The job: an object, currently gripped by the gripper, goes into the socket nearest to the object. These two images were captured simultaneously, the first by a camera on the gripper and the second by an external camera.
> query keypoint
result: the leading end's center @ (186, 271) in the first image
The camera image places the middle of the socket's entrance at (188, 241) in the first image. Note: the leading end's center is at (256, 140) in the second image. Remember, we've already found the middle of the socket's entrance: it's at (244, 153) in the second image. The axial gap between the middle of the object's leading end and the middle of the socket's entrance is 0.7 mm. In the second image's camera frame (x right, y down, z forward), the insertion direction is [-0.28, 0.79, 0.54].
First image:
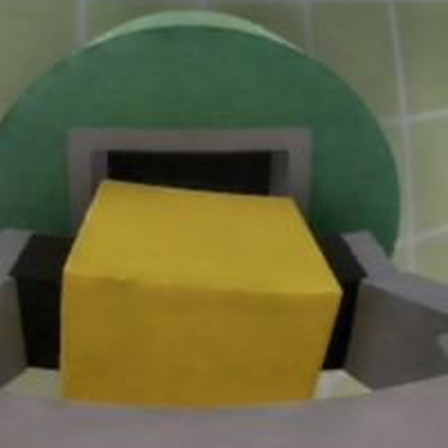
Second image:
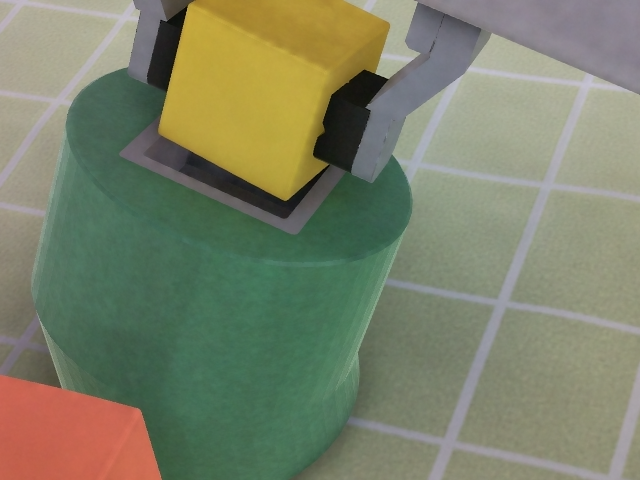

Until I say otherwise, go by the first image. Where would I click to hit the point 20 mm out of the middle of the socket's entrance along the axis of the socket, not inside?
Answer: (188, 300)
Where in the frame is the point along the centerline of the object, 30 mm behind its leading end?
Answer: (184, 375)
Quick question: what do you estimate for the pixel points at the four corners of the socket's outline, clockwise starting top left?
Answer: (89, 148), (290, 149), (279, 314), (96, 313)
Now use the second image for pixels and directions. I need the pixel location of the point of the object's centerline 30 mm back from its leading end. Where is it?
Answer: (292, 26)
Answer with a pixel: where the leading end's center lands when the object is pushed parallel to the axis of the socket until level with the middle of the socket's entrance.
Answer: (256, 143)
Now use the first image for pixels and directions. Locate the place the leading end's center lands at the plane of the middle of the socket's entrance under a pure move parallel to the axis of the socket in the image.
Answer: (186, 269)
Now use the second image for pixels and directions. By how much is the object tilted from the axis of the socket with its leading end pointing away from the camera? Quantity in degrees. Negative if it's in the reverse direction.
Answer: 0
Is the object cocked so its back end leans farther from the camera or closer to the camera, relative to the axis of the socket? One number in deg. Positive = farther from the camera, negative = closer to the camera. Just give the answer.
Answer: 0
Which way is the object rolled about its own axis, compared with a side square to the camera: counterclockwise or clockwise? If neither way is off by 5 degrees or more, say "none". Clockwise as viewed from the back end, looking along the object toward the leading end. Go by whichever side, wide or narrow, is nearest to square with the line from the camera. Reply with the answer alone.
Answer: Clockwise
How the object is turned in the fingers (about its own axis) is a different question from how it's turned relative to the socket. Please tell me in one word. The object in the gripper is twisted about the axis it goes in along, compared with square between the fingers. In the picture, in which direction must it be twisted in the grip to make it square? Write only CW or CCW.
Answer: CCW
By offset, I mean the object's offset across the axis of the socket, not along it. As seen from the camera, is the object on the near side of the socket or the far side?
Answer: far
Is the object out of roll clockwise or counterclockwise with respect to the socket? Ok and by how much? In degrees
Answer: Clockwise, 6 degrees
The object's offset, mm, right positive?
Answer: 1.9 mm
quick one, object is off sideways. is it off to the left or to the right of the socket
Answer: to the right
